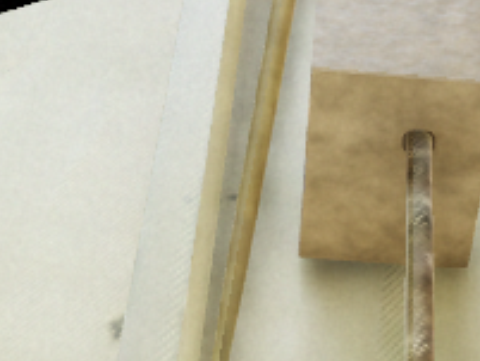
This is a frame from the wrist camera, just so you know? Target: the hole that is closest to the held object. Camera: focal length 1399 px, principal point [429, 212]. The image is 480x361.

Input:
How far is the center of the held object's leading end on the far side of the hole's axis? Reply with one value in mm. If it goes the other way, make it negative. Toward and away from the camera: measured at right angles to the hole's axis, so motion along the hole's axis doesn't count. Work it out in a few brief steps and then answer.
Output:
Leading end at [418, 137], hole at [418, 142]
Gap along the axis ≈ 1.5 mm
Pushed straight in, it lands at [418, 132]
Its miss has a component of 10.1 px to the near side
Scale that way ≈ 3.57 px/mm
Offset = 10.1 / 3.57 = 2.8 mm
Final answer: -2.8
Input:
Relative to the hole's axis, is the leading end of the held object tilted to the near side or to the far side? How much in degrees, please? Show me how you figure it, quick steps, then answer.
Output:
If it were straight, the held object would be seen about 42° from end-on
It's seen about 41° from end-on
Its back end leans 42 - 41 = 1° to the near side, so its leading end points to the far side
Final answer: Far side, 1 degree
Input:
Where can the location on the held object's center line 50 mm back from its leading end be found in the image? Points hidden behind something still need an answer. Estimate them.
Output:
[419, 316]
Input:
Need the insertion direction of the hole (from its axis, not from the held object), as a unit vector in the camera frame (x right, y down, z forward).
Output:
[-0.01, -0.70, 0.71]
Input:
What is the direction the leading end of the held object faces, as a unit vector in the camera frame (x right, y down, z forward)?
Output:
[-0.01, -0.69, 0.72]
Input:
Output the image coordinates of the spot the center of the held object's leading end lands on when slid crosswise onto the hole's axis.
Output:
[418, 147]
